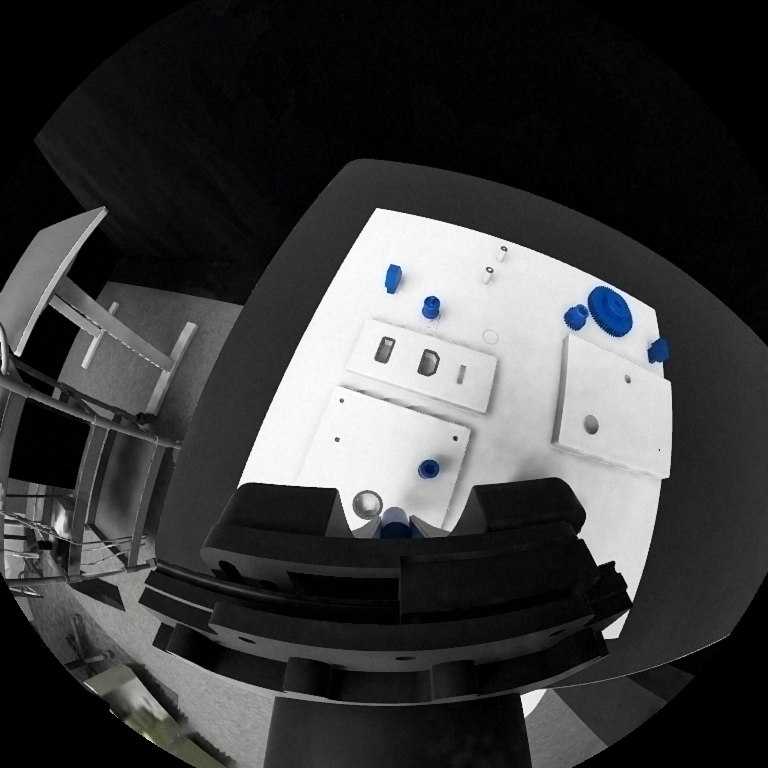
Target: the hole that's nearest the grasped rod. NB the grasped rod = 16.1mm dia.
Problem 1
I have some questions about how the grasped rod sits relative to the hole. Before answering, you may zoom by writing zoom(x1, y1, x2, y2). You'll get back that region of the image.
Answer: zoom(340, 470, 450, 580)
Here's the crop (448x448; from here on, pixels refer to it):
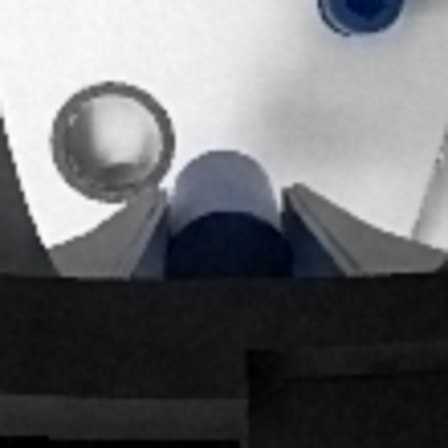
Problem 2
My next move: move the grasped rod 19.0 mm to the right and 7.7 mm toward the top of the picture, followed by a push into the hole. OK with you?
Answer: Not yet. That move goes the wrong way. Swing the grasped rod's tail end 5 deg toward the top of the picture, pivoting on its leading end. Shift the grasped rod 19.0 mm to the left and 7.7 mm toward the top of the picture. Then slide it straight in.
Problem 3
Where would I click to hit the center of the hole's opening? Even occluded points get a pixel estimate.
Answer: (112, 142)
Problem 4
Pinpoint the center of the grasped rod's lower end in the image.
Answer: (222, 197)
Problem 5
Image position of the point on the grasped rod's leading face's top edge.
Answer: (222, 148)
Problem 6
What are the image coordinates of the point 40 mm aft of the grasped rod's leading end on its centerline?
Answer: (226, 255)
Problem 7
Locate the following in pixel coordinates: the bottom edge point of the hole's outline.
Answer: (112, 190)
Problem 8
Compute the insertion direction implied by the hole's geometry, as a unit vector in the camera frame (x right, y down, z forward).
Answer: [0.03, 0.34, 0.94]
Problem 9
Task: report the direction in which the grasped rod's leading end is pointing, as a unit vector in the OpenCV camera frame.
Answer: [0.02, 0.26, 0.97]
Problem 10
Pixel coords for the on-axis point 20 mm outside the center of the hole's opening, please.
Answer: (102, 150)
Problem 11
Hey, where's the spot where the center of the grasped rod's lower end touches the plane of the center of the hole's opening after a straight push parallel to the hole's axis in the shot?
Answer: (221, 186)
